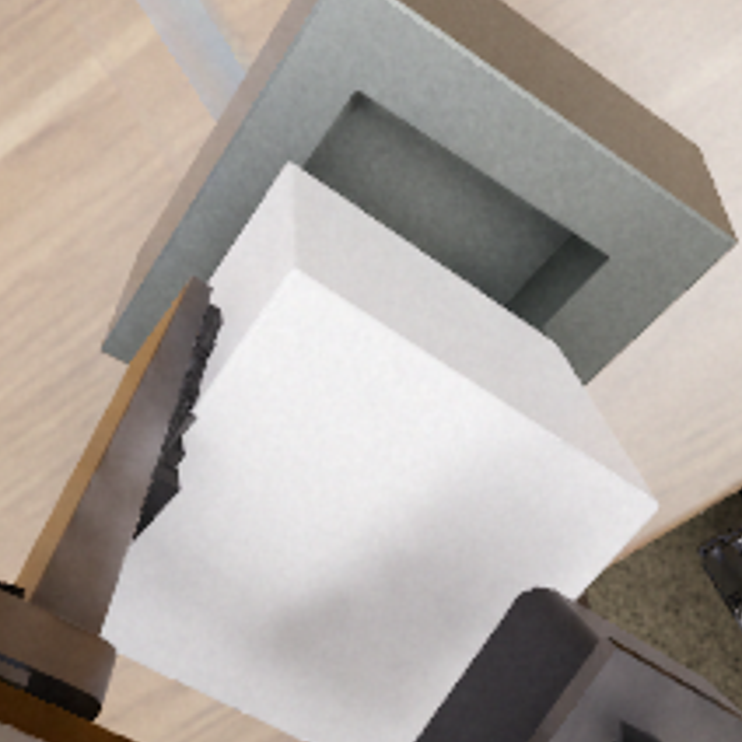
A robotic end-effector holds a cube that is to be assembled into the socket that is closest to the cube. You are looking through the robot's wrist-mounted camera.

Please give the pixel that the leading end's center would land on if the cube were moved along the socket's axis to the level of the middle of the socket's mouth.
(344, 297)
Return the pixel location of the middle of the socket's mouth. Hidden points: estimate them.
(399, 286)
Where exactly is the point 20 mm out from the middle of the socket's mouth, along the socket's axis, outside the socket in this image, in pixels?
(397, 340)
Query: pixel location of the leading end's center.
(334, 385)
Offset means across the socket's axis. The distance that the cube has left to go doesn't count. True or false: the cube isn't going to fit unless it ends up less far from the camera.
True
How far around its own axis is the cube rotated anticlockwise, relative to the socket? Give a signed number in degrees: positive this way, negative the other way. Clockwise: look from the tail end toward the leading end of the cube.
-2
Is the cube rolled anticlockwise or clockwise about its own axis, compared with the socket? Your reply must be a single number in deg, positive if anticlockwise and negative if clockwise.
-2
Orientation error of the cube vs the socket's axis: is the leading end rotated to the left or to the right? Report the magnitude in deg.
left, 6°
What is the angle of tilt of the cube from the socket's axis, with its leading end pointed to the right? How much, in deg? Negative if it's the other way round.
-6
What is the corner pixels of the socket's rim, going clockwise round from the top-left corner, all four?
(356, 88), (610, 257), (432, 439), (200, 314)
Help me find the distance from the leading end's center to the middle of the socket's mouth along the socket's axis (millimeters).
32 mm
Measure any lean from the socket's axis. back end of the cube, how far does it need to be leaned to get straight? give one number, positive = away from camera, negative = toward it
+16°
